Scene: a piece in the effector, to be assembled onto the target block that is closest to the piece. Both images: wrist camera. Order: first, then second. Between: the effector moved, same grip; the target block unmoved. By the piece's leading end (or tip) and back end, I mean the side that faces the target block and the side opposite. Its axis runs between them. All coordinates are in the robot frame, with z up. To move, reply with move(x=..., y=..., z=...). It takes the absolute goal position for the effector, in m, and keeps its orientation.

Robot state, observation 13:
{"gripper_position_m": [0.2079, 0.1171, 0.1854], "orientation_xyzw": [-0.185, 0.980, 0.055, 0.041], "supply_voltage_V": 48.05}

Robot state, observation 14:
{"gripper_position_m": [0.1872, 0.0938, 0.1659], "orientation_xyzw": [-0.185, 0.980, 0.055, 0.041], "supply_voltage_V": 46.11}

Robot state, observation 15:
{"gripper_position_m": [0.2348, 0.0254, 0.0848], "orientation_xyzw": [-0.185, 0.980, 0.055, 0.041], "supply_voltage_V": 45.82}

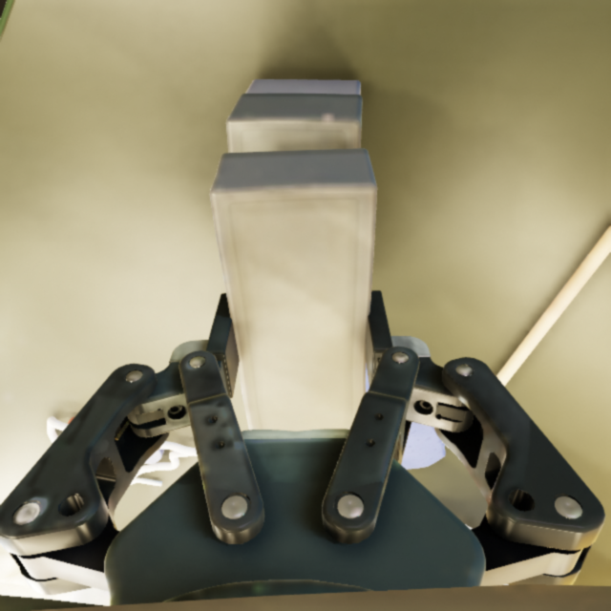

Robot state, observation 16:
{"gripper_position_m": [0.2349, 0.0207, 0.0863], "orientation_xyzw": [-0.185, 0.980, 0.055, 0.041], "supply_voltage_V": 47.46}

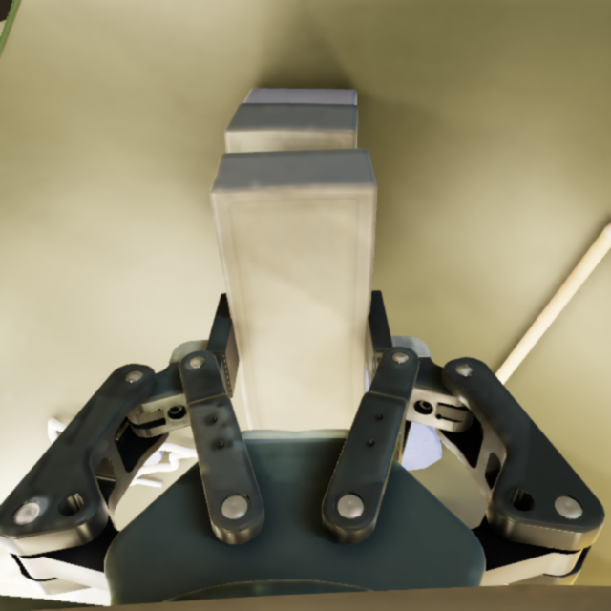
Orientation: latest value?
[-0.185, 0.980, 0.055, 0.041]

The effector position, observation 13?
[0.2079, 0.1171, 0.1854]
